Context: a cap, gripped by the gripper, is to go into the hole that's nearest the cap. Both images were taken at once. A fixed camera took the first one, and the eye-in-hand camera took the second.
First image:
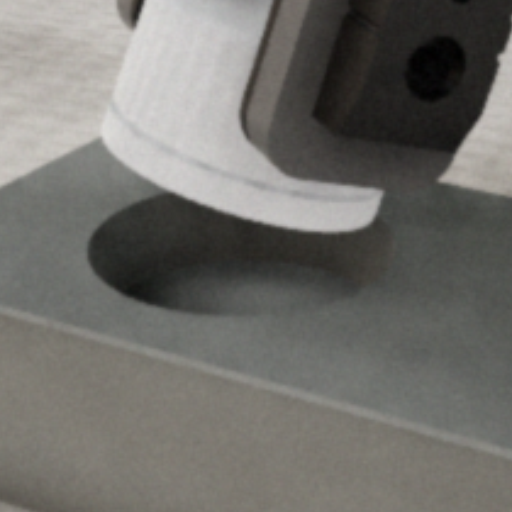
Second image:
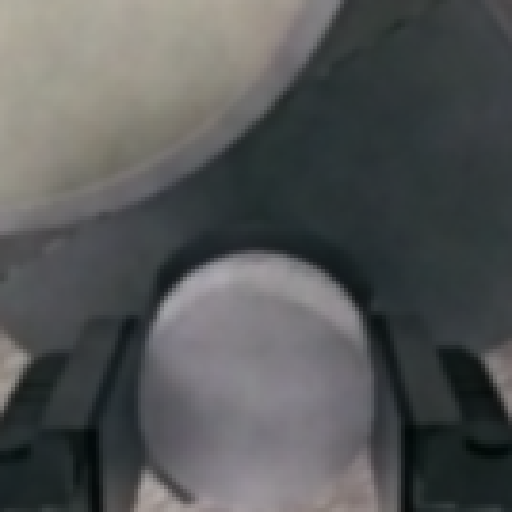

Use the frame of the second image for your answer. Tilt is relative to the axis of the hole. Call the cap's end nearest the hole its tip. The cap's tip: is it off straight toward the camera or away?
Away, by 19°.
